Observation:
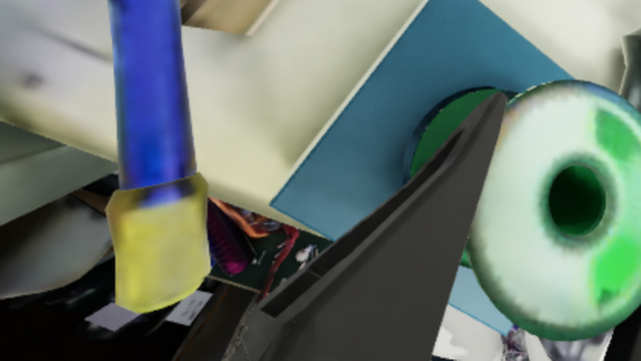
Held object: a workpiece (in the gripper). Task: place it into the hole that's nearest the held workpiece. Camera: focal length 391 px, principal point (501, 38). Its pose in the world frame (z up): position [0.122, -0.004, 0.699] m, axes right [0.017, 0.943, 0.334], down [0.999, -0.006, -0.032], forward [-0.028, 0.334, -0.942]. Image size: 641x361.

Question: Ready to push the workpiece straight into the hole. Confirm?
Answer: No. Tilt the workpiece's rear end 3 degrees left and 10 degrees toward the bottom of the picture, pivoting on its leading end. Move the workpiece 1 mm left. Then push it straight in.
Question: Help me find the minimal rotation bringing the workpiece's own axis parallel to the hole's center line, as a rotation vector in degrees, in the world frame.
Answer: [3, 10, 0]
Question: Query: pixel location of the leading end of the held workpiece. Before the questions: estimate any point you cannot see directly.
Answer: (494, 174)
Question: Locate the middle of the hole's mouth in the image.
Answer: (483, 165)
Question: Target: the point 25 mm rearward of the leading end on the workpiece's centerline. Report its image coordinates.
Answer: (516, 181)
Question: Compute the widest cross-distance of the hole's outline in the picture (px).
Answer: 165
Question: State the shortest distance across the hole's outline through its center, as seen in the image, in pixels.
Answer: 146
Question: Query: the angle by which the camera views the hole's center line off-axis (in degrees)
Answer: 23
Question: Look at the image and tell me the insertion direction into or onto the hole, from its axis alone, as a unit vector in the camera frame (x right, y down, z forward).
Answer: [-0.33, 0.03, 0.94]
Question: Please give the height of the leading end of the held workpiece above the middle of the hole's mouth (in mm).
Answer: 16
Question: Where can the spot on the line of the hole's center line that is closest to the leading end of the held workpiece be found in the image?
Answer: (493, 174)
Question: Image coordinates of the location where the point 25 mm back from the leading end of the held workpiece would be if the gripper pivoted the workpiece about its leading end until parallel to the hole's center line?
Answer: (514, 192)
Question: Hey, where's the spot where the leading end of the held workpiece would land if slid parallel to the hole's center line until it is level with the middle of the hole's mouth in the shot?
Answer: (484, 165)
